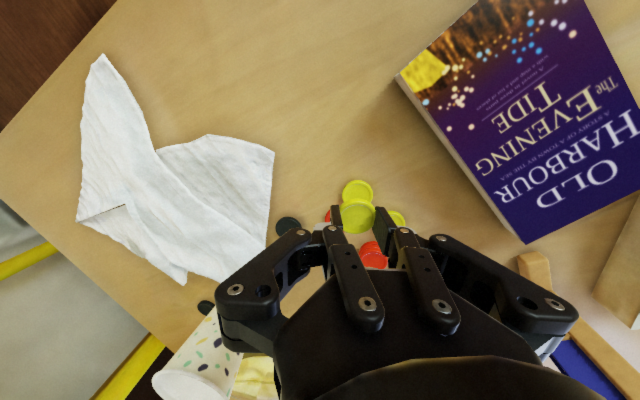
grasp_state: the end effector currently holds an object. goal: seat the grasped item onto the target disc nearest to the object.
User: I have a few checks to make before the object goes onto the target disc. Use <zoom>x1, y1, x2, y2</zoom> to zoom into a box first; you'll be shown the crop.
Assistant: <zoom>300, 160, 400, 260</zoom>
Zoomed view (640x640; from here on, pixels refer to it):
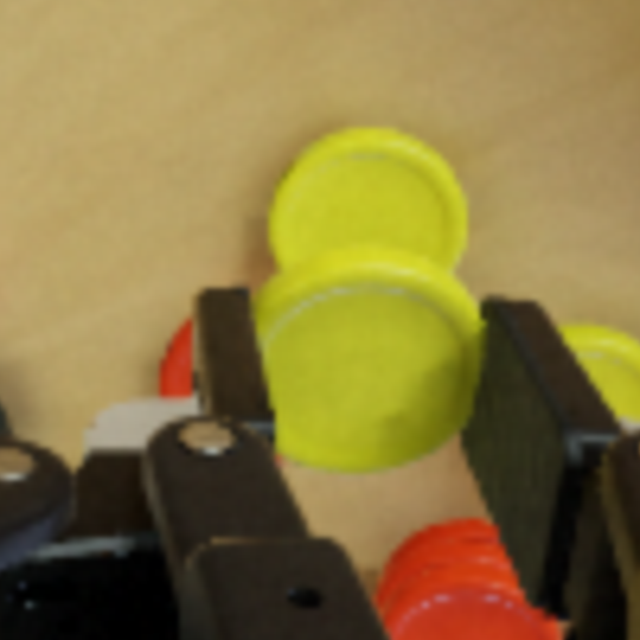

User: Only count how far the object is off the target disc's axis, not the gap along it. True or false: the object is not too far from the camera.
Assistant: True

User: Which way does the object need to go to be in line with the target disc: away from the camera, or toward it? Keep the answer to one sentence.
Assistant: It needs to go away from the camera.

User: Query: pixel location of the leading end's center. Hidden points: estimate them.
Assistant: (355, 351)

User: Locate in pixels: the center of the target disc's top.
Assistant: (366, 231)

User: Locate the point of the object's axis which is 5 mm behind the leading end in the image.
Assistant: (360, 374)

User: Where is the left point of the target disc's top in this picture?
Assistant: (267, 233)

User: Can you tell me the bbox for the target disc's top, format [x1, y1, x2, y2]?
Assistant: [267, 138, 468, 318]

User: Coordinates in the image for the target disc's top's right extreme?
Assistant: (468, 228)

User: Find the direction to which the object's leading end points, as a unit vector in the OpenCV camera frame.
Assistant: [0.02, -0.51, 0.86]

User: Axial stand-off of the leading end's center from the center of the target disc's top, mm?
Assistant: Can't tell exactly at this size: roughly 35 to 59 mm. A closer look would settle it.

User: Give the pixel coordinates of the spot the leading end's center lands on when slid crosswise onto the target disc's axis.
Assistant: (371, 391)

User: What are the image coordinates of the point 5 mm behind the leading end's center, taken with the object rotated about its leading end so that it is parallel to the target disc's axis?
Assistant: (356, 371)

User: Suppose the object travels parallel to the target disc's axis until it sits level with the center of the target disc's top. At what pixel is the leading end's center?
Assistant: (354, 197)
